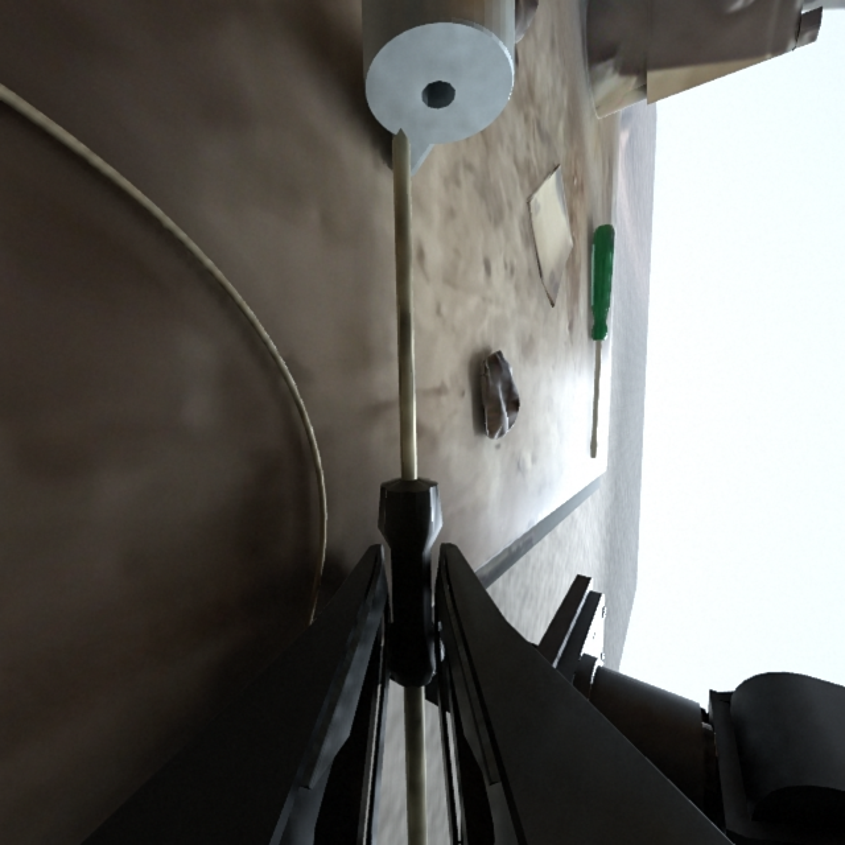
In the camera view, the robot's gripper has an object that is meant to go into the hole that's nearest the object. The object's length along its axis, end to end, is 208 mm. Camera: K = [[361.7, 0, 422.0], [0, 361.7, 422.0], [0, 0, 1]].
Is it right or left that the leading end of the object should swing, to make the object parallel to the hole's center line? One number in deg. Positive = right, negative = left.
0
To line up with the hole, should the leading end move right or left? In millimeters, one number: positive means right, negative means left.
8.2
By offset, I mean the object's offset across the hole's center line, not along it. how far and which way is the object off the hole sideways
8.2 mm left
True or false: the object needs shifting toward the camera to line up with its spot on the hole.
True
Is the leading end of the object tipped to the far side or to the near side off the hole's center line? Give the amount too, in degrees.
1° to the near side
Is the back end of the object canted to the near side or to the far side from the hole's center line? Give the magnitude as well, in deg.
1° to the far side
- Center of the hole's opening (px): (438, 95)
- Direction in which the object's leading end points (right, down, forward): [-0.02, -0.99, -0.11]
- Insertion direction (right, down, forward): [-0.02, -1.00, -0.09]
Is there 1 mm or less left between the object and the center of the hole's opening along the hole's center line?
No
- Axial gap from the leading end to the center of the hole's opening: 5.1 mm
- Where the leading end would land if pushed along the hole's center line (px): (400, 102)
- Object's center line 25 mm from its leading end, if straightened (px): (403, 246)
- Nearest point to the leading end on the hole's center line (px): (438, 121)
